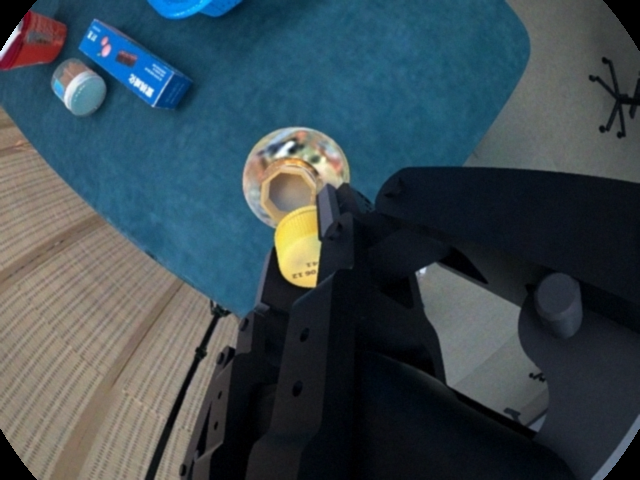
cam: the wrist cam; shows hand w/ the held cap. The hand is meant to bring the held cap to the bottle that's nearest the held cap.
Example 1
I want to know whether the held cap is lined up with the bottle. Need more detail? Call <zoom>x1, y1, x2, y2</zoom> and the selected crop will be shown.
<zoom>210, 130, 380, 300</zoom>
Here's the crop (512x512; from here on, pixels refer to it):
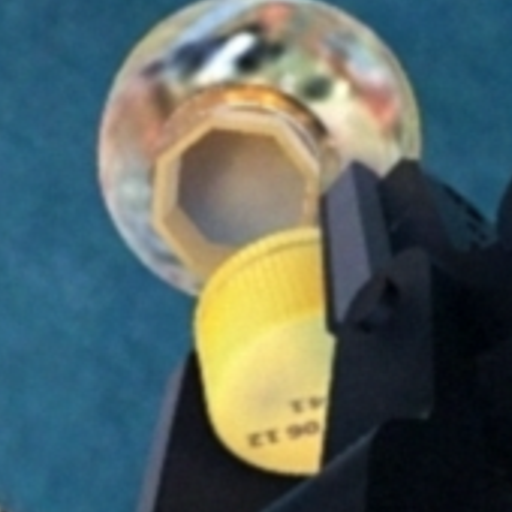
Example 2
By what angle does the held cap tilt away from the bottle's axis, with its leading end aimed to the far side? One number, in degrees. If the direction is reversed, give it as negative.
-16
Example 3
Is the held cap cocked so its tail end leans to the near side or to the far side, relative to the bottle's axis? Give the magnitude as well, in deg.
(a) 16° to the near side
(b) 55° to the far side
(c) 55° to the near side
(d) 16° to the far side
d
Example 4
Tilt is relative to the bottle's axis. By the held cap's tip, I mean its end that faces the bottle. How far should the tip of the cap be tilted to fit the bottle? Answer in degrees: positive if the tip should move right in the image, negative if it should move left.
+16°
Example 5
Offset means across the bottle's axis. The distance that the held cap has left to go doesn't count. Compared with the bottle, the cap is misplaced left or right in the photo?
Right
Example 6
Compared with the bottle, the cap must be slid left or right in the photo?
Left
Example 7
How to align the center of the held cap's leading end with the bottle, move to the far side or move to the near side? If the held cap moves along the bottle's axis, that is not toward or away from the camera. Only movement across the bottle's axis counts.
Near side
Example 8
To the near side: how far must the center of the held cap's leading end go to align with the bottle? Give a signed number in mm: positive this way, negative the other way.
12.5
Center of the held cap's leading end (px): (303, 318)
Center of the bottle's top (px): (234, 201)
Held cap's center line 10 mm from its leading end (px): (318, 366)
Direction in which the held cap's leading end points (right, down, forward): [-0.22, -0.65, 0.73]
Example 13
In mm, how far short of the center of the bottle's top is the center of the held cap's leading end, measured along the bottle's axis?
Can't tell exactly when looking along the axis: roughly 0 to 10 mm. A side view would settle it.
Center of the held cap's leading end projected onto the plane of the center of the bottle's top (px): (304, 299)
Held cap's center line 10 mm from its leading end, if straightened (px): (302, 346)
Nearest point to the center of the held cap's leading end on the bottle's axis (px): (228, 214)
